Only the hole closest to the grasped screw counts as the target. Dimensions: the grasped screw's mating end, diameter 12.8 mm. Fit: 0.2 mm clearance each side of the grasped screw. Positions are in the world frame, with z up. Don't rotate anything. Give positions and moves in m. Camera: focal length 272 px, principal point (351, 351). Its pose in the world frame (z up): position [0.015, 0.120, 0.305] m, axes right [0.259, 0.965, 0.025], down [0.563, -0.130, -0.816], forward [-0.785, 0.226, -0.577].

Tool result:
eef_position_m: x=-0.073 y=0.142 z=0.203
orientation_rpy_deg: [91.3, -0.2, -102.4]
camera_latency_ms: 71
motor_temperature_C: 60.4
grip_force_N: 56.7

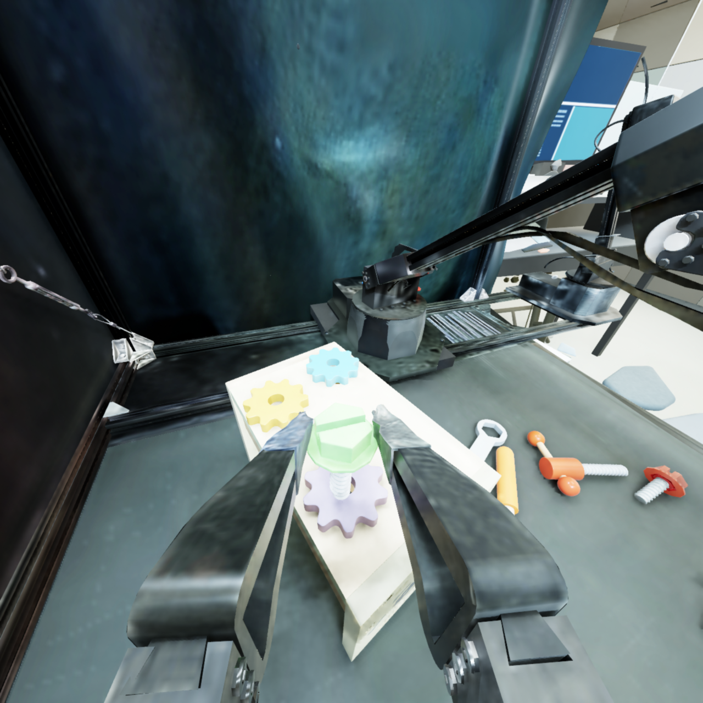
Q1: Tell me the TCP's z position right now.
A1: 0.203

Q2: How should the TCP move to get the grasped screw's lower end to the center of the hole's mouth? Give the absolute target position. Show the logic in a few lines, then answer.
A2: Now at x=-0.073 y=0.142 z=0.203
Move by x=-0.008 y=0.005 z=-0.009
x: -0.073 - 0.008 = -0.081
y: 0.142 + 0.005 = 0.147
z: 0.203 - 0.009 = 0.194
=> x=-0.081 y=0.147 z=0.194

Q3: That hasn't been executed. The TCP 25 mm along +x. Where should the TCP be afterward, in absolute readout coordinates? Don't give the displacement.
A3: x=-0.048 y=0.142 z=0.203
